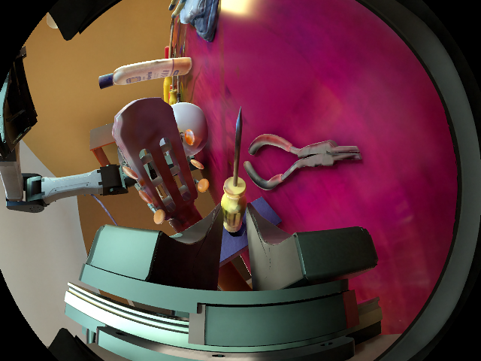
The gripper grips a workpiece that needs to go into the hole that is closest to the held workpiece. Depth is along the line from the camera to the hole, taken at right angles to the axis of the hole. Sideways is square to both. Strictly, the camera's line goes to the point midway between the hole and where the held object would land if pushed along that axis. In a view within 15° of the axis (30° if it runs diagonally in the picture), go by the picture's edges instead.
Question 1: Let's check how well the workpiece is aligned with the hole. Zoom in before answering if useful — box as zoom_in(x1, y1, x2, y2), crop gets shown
zoom_in(170, 160, 270, 260)
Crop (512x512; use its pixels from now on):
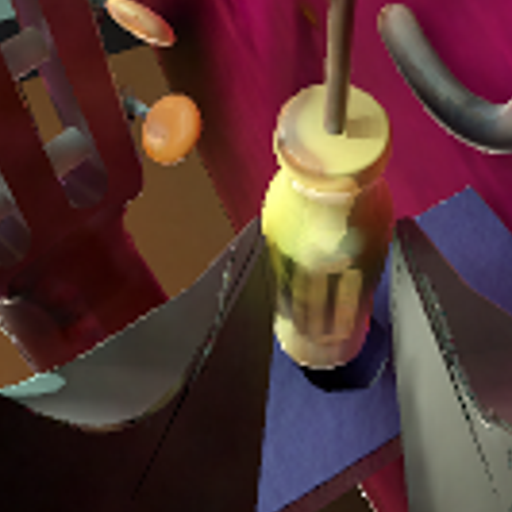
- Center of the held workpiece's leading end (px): (321, 329)
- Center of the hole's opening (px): (339, 345)
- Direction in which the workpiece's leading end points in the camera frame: [-0.06, 0.61, 0.79]
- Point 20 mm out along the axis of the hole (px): (359, 303)
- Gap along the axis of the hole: 6.7 mm
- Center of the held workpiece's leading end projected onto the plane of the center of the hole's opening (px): (316, 343)
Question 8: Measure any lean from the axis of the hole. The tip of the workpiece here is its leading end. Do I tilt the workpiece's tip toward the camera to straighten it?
Yes.
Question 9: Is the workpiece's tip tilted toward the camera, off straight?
No.
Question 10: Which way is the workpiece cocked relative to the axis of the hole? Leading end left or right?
Right
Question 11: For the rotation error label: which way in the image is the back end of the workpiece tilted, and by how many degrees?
Left, 7.1°
